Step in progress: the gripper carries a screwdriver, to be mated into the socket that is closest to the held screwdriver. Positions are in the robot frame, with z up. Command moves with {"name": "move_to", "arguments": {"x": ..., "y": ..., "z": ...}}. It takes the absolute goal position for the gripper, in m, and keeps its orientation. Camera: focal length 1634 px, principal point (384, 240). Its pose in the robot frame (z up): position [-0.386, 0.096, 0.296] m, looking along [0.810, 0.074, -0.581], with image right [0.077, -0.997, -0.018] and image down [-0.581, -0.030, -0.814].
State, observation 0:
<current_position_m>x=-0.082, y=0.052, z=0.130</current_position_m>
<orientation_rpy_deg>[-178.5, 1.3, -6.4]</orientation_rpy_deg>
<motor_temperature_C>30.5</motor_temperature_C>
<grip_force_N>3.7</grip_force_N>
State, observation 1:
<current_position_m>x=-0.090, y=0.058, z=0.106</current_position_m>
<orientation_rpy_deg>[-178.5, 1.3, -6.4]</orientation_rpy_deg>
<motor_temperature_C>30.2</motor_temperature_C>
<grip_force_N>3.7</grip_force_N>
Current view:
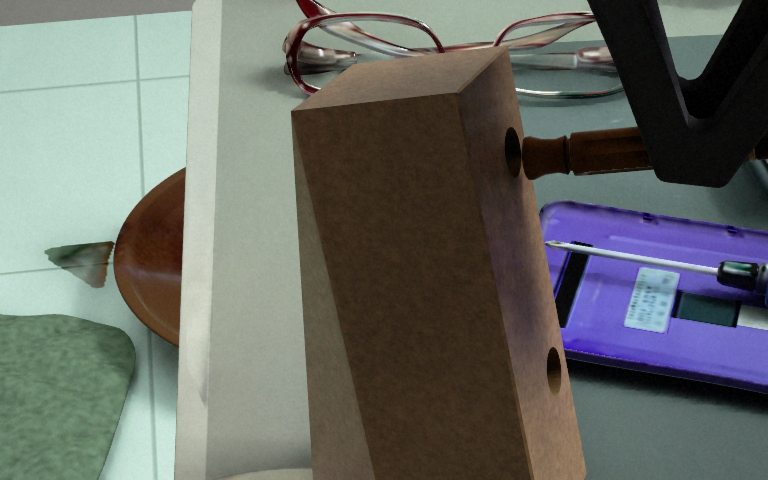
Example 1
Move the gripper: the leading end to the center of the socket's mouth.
{"name": "move_to", "arguments": {"x": -0.088, "y": 0.061, "z": 0.107}}
